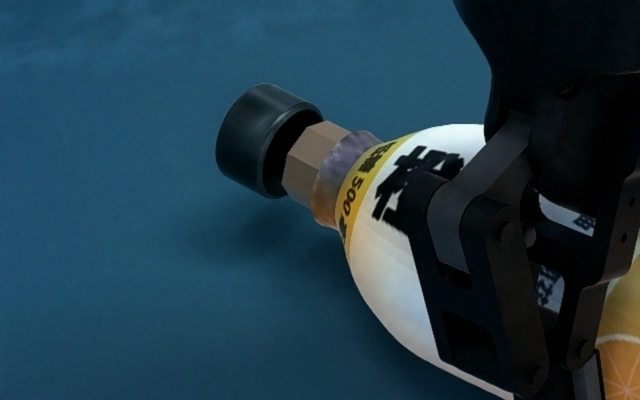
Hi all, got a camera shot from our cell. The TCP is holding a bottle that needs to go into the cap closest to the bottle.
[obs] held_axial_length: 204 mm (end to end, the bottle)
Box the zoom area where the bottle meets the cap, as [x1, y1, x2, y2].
[200, 40, 400, 240]
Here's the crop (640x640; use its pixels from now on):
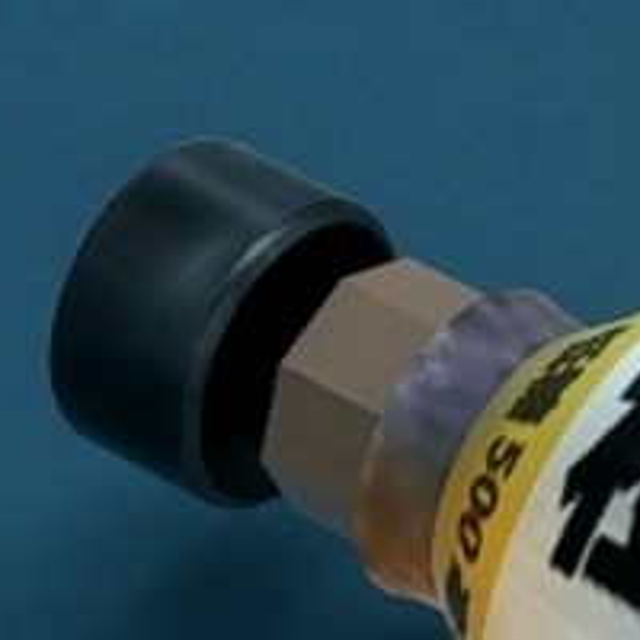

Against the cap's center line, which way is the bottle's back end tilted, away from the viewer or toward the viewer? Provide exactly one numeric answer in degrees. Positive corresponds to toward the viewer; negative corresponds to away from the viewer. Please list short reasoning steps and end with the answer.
If it were straight, the bottle would be seen about 59° from end-on
It's seen about 59° from end-on
Its back end leans 59 - 59 = 0°
Final answer: 0

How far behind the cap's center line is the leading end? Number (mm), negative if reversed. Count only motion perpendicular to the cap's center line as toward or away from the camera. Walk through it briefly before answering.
Leading end at [350, 384], cap at [297, 361]
Gap along the axis ≈ 4.7 mm
Pushed straight in, it lands at [310, 363]
Its miss has a component of 12.0 px away from the viewer
Scale that way ≈ 5.87 px/mm
Offset = 12.0 / 5.87 = 2.0 mm
Final answer: 2.0

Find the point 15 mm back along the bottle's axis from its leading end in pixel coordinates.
[482, 452]

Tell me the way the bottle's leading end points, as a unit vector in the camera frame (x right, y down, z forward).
[-0.76, -0.40, 0.50]

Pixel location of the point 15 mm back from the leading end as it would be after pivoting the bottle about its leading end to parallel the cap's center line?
[482, 451]

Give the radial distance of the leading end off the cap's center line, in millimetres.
2.1
